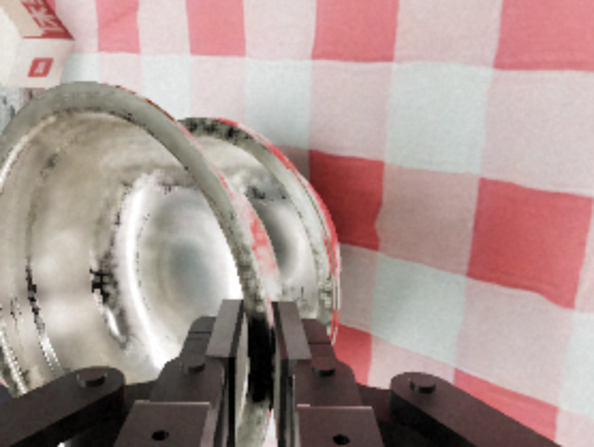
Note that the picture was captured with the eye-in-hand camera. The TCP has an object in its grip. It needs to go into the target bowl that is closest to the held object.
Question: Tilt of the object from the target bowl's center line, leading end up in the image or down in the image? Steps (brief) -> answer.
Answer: Leading end at (194, 274)
30 mm back along its center line: (128, 296)
If it were straight, that would be at (125, 300)
The difference has a component of 2.6 px up in the image
At about 3.11 px/mm, that's 2.6 / 3.11 = 0.8 mm
Its tail end leans asin(0.8 / 30) = 2° that way, so its leading end points down in the image
So: down
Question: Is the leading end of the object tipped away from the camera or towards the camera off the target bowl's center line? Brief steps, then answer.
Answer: Leading end at (194, 274)
30 mm back along its center line: (128, 296)
If it were straight, that would be at (125, 300)
The difference has a component of 4.6 px towards the camera
At about 1.72 px/mm, that's 4.6 / 1.72 = 2.7 mm
Its tail end leans asin(2.7 / 30) = 5° that way, so its leading end points away from the camera
So: away
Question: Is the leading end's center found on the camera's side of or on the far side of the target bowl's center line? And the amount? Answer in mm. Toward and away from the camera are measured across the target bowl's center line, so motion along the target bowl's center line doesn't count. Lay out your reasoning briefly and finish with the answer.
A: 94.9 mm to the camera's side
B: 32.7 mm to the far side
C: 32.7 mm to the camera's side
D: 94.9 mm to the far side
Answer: Leading end at (194, 274), target bowl at (209, 267)
Gap along the axis ≈ 36.2 mm
Pushed straight in, it lands at (259, 250)
Its miss has a component of 52.3 px towards the camera
Scale that way ≈ 1.6 px/mm
Offset = 52.3 / 1.6 = 32.7 mm
So: C
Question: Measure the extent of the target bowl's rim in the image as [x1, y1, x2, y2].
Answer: [127, 132, 318, 394]
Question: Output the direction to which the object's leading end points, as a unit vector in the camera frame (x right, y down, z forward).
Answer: [0.58, -0.14, 0.80]
